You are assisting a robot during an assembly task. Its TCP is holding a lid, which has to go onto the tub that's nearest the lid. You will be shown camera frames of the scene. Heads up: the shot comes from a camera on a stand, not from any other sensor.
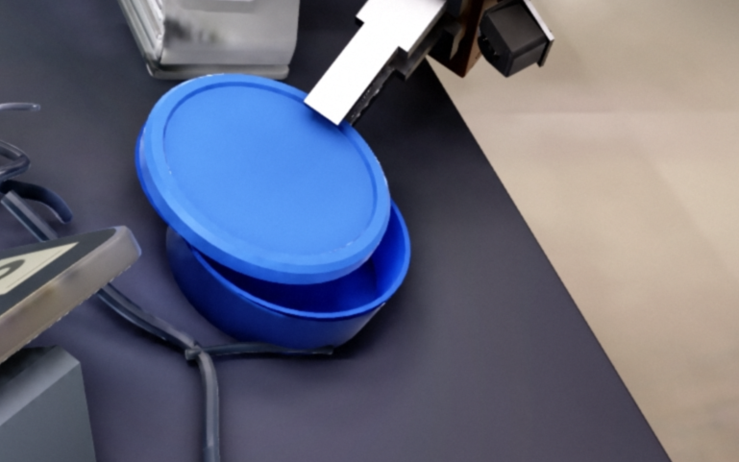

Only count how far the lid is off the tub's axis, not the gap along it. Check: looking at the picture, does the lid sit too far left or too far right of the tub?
Too far left
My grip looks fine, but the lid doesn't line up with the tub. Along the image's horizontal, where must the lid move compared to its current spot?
To the right of it.
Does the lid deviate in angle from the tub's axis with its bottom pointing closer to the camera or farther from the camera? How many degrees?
0°
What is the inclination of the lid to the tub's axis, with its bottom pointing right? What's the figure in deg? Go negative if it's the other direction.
0
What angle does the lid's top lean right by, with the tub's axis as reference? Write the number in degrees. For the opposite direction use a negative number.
0
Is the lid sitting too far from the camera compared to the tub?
Yes
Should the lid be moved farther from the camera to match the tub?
No
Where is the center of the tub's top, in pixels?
(294, 218)
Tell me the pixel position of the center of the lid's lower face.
(265, 179)
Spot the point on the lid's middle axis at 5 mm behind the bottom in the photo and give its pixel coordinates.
(270, 170)
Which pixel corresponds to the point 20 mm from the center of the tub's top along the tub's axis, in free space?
(312, 180)
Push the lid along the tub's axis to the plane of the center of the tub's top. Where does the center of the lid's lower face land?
(264, 181)
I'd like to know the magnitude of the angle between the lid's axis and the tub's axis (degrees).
0
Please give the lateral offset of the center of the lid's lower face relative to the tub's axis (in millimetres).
19.3
